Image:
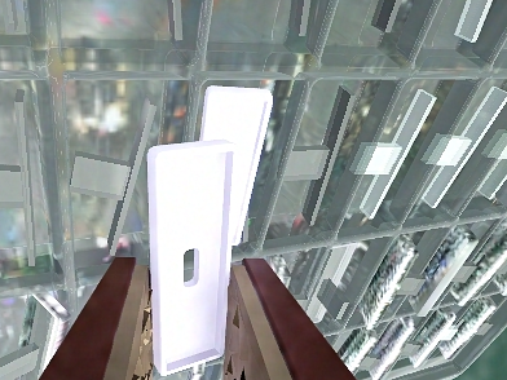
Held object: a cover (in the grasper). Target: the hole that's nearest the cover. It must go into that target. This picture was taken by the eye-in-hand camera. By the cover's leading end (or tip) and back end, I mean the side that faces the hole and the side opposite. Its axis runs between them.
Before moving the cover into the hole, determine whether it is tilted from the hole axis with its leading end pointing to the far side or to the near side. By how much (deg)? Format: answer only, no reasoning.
Far side, 10°
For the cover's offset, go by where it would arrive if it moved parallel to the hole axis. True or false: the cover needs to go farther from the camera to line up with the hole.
True
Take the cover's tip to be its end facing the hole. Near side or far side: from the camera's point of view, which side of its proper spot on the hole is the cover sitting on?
Near side
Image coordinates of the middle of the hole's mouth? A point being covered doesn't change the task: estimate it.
(126, 192)
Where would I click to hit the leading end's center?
(186, 263)
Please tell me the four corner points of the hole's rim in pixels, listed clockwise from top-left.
(62, 80), (193, 80), (168, 265), (74, 280)
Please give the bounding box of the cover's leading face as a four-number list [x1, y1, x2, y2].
[145, 137, 227, 366]
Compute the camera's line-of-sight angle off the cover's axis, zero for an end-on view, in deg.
39°
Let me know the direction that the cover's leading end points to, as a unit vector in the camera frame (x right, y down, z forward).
[-0.45, -0.45, 0.77]
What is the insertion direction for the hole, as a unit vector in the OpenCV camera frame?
[-0.36, -0.66, 0.66]
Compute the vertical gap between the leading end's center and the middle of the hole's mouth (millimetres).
24.1 mm
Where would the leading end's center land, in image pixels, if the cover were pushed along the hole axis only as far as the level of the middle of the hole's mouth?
(140, 180)
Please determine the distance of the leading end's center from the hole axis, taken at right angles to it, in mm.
3.4 mm
